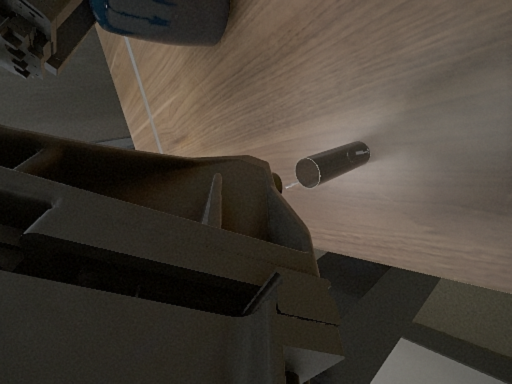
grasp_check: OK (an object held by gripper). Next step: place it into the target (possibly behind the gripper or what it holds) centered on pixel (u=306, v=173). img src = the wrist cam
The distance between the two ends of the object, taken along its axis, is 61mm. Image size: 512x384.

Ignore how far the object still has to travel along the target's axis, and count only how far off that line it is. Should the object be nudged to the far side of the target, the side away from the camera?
No
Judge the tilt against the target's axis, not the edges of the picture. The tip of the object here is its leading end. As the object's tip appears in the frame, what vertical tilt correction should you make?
Tip tilted up
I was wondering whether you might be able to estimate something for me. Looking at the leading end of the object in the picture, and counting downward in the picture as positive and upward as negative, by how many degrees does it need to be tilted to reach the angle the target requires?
-13.9°
